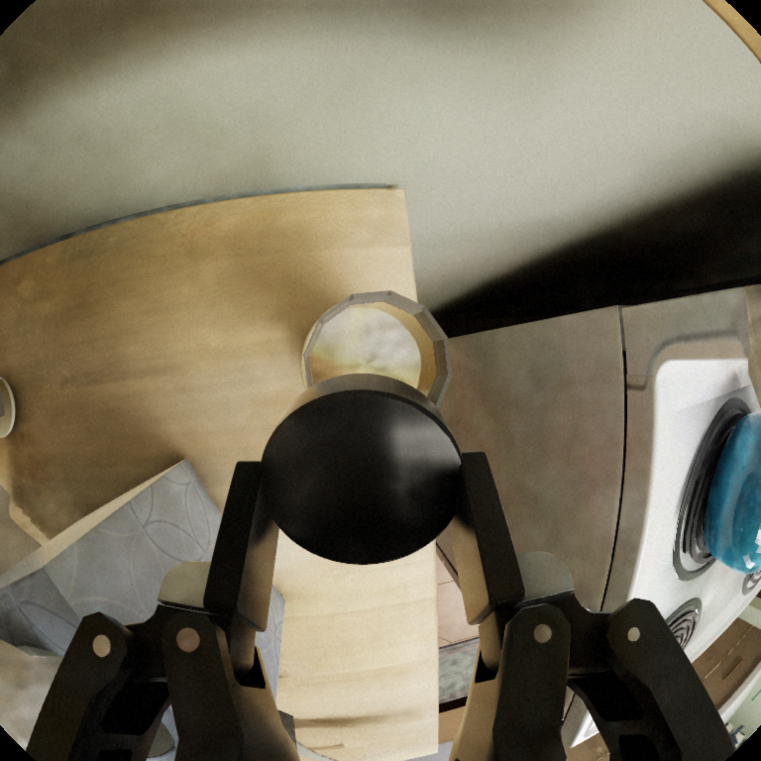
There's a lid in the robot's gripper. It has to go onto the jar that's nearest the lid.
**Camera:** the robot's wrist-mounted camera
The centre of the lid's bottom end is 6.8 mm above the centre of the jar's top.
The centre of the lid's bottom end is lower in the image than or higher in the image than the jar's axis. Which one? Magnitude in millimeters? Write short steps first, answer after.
Leading end at (362, 462), jar at (380, 365)
Gap along the axis ≈ 6.8 mm
Pushed straight on, it lands at (359, 456)
Its miss has a component of 91.3 px down in the image
Scale that way ≈ 3.56 px/mm
Offset = 91.3 / 3.56 = 25.6 mm
So: 25.6 mm lower
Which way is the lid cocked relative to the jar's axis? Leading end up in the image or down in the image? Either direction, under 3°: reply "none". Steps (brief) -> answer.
Leading end at (362, 462)
10 mm back along its center line: (362, 482)
If it were straight, that would be at (367, 474)
The difference has a component of 8.4 px down in the image
At about 3.96 px/mm, that's 8.4 / 3.96 = 2.1 mm
Its tail end leans asin(2.1 / 10) = 12° that way, so its leading end points up in the image
So: up
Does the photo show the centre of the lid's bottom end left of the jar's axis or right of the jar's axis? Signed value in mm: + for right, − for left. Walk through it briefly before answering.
Leading end at (362, 462), jar at (380, 365)
Gap along the axis ≈ 6.8 mm
Pushed straight on, it lands at (359, 456)
Its miss has a component of 21.4 px left
Scale that way ≈ 3.55 px/mm
Offset = 21.4 / 3.55 = 6.0 mm
So: -6.0
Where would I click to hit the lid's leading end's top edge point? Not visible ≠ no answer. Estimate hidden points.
(361, 372)
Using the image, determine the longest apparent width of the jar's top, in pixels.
151
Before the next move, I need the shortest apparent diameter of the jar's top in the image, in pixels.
146
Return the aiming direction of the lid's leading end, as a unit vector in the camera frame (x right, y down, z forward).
[-0.04, -0.25, 0.97]
